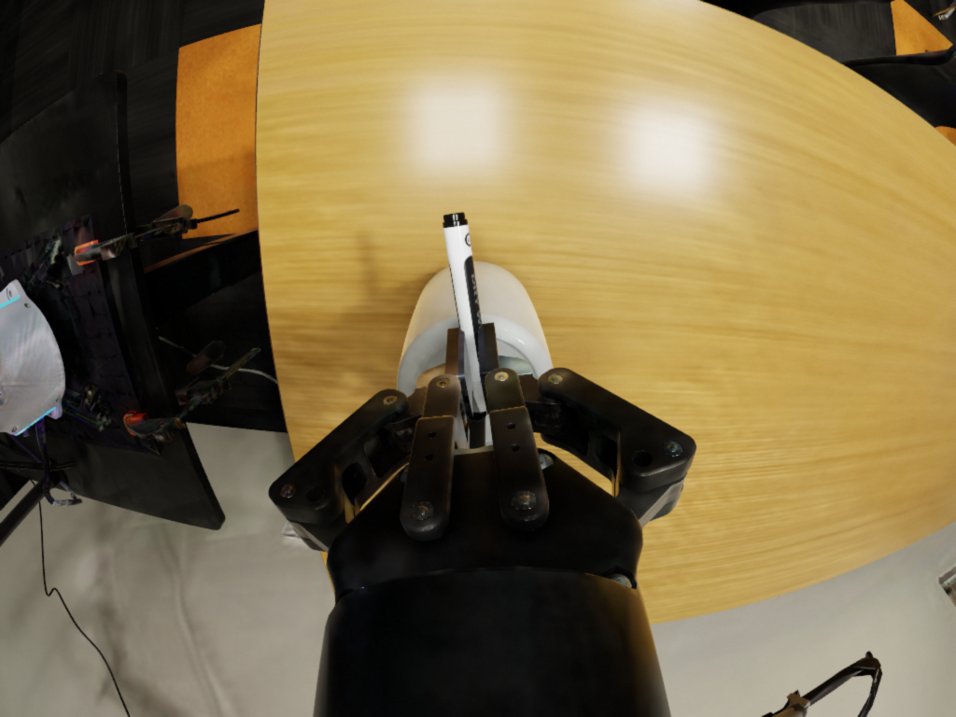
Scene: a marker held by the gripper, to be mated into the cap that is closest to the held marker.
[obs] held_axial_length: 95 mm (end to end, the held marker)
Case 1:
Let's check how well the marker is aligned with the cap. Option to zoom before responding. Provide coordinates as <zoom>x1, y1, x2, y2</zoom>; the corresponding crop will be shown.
<zoom>440, 340, 540, 440</zoom>
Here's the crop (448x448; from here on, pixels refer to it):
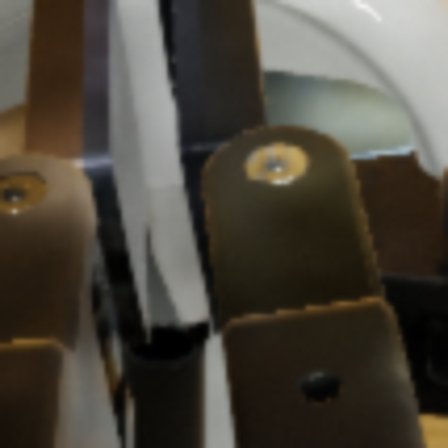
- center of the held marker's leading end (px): (201, 348)
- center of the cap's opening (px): (161, 344)
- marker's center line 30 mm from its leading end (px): (161, 88)
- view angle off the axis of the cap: 58 degrees
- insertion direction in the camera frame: [0.02, 0.92, 0.40]
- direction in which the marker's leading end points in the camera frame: [0.14, 0.93, 0.35]
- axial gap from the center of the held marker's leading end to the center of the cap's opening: 0.004 m
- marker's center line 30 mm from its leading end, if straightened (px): (199, 92)
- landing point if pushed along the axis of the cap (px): (202, 378)

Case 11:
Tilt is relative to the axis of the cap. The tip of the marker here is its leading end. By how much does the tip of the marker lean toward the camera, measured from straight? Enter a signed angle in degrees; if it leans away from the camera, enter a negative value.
3°

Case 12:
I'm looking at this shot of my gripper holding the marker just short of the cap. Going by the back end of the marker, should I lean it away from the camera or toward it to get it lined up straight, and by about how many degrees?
Toward the camera, 3°

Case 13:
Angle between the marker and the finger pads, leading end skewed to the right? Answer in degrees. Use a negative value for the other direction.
0

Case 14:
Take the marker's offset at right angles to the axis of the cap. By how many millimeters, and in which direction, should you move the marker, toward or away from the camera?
7 mm away from the camera

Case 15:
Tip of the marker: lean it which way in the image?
Left

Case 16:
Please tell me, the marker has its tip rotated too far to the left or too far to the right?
Too far to the right.
